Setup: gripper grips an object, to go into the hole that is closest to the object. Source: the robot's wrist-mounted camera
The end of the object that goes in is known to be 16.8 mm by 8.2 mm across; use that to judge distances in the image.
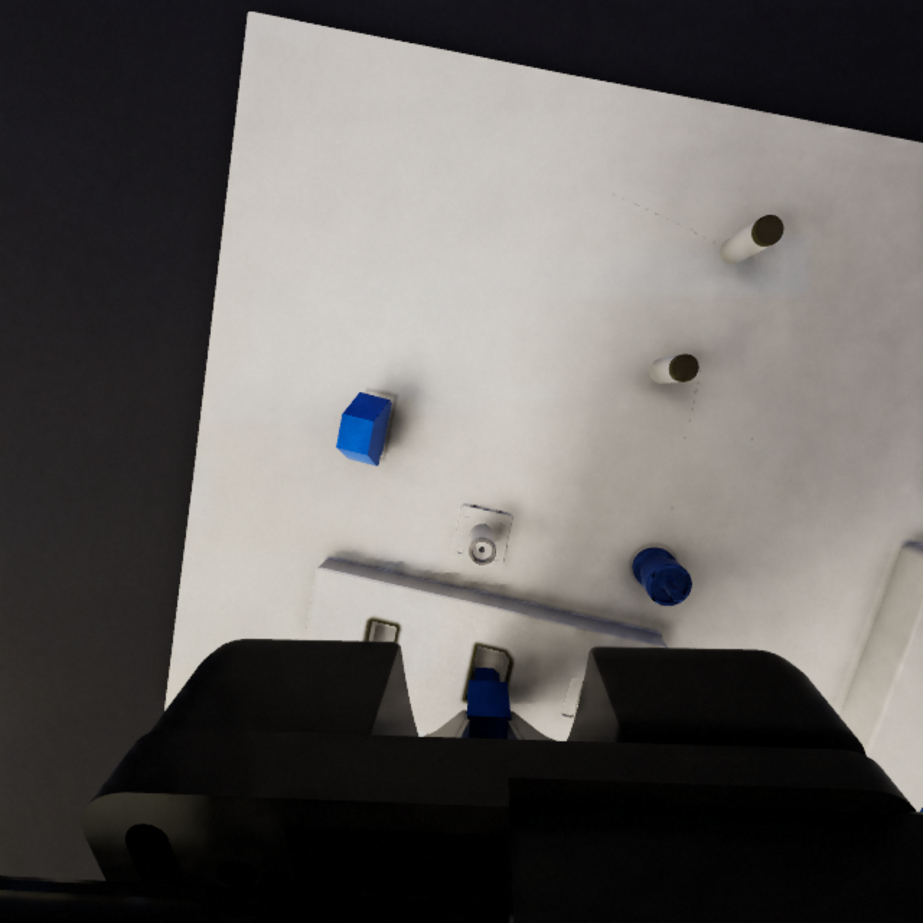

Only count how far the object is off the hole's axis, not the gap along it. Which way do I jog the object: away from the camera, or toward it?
toward

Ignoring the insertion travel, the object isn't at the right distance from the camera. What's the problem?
It's too far from the camera.

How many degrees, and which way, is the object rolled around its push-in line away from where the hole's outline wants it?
11° counterclockwise.

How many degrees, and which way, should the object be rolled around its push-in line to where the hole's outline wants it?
11° clockwise.

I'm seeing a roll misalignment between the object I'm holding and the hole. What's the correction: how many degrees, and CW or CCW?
11° CW
